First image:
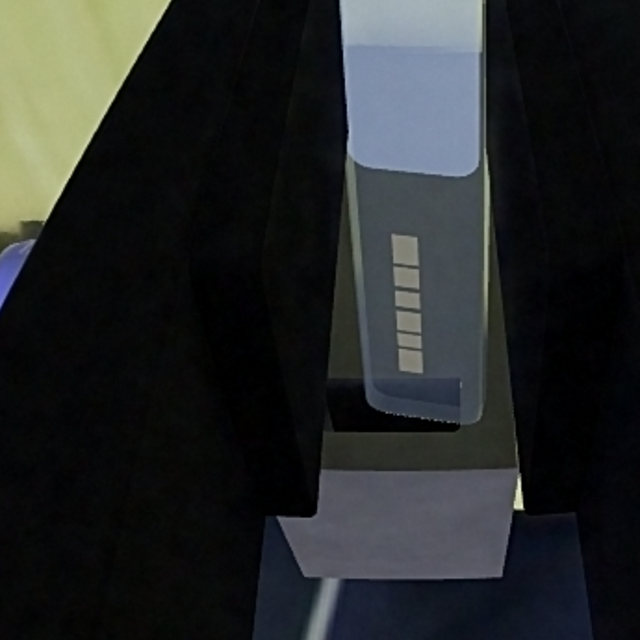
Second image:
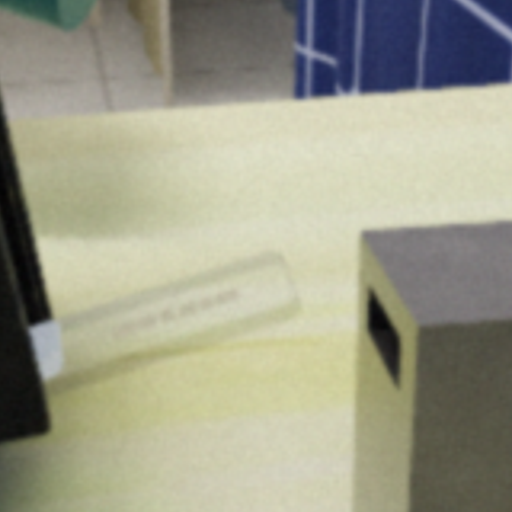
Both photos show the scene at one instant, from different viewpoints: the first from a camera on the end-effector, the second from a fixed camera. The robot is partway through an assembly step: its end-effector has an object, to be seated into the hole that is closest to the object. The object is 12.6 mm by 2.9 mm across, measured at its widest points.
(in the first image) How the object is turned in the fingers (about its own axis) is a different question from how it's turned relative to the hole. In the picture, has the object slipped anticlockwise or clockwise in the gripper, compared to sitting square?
clockwise

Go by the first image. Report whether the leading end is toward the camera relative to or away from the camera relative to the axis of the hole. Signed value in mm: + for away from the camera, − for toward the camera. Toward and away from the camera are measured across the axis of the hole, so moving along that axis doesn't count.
-7.5

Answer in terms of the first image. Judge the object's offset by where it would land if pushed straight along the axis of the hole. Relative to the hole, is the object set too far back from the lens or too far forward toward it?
Too far forward toward the lens, 7.5 mm.

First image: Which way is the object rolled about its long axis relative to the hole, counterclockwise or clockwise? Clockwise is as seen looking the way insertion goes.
Clockwise

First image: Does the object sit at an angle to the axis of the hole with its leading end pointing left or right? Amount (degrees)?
Left, 0.9°

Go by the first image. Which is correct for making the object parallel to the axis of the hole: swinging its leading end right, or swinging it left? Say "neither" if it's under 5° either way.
neither

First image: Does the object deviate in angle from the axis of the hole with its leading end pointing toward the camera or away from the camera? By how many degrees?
Toward, 15.0°

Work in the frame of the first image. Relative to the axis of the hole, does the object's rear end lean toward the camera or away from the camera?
Away

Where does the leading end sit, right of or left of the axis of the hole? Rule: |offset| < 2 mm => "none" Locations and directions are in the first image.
Right

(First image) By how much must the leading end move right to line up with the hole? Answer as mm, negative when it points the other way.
-4.0
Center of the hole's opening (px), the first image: (390,404)
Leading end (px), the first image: (425,411)
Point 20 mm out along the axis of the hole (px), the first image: (380,318)
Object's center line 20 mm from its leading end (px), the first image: (420,271)
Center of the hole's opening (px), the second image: (383,335)
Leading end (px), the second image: (291,279)
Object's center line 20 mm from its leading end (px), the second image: (152,324)
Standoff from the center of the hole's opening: 12.0 mm
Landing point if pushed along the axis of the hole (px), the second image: (376,273)
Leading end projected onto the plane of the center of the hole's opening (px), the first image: (427,455)
